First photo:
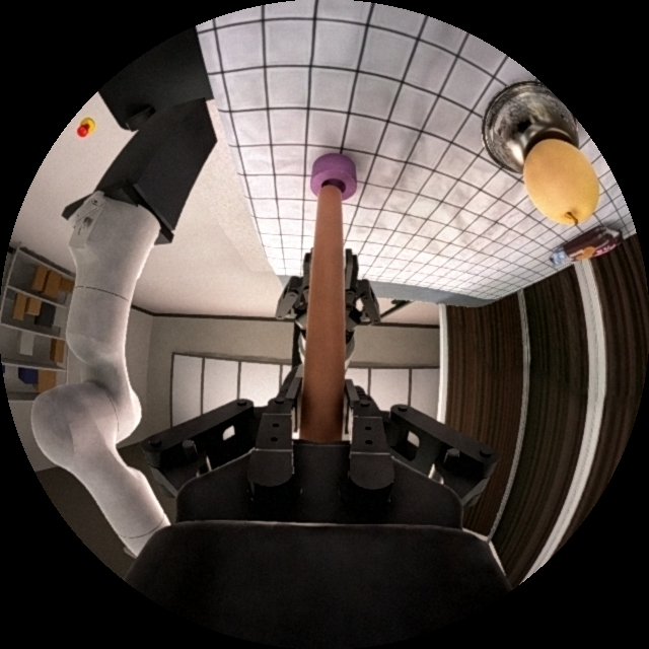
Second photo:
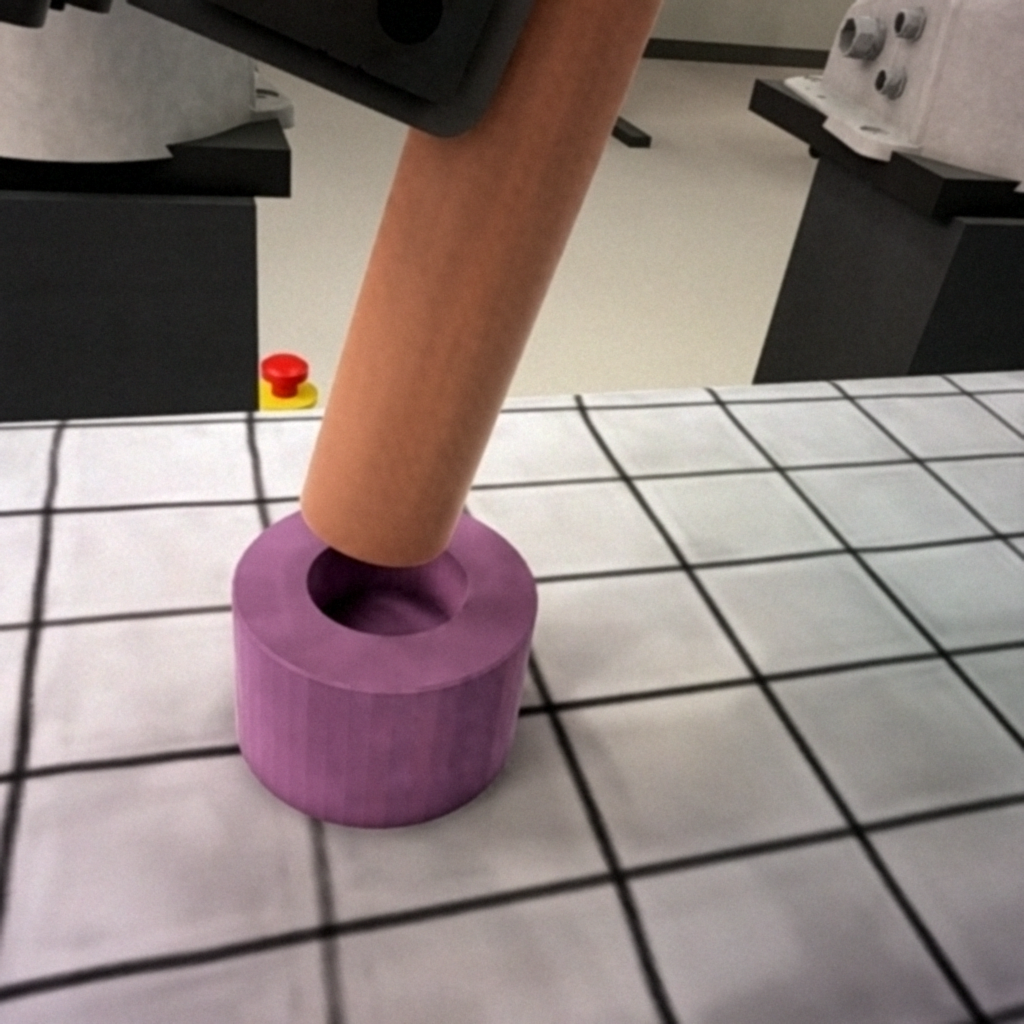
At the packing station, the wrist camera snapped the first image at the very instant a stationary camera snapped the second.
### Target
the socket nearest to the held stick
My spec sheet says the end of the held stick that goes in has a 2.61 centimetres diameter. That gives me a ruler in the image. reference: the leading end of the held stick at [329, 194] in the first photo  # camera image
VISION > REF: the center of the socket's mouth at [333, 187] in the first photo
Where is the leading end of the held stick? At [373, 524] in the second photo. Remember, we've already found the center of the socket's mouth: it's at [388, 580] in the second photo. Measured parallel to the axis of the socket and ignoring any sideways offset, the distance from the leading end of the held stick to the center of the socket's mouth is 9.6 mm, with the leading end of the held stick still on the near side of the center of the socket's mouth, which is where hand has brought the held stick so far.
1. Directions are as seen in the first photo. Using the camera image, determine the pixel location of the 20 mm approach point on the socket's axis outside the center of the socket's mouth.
[333, 199]

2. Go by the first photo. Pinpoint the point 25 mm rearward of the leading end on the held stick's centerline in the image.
[329, 206]

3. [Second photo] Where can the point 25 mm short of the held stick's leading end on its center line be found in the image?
[417, 395]

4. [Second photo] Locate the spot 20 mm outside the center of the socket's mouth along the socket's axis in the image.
[396, 484]

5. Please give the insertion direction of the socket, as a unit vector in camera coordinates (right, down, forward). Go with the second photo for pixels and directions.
[-0.13, 0.81, 0.57]

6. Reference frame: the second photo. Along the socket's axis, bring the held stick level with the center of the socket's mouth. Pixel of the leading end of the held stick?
[370, 568]

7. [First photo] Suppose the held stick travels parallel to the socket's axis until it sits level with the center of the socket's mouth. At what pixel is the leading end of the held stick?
[330, 188]

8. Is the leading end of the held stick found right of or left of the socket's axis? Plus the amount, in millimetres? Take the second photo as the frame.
3.2 mm left

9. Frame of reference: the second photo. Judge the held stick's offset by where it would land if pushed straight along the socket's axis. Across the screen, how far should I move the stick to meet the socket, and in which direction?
3.2 mm to the right

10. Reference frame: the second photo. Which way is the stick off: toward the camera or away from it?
Away from the camera, 3.0 mm.

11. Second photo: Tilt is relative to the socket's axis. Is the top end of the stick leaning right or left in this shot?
Right.

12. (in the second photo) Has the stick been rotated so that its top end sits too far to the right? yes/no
yes

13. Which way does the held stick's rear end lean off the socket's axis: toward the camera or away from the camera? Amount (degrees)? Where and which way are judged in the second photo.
4° away

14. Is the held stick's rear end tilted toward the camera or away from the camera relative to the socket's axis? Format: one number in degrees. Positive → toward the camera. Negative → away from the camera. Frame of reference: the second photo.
-4

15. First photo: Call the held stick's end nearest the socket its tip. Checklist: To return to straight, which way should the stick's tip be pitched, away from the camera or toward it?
The tip should be pitched 13° toward the camera.

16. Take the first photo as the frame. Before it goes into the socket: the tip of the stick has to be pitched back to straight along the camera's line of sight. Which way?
Toward the lens
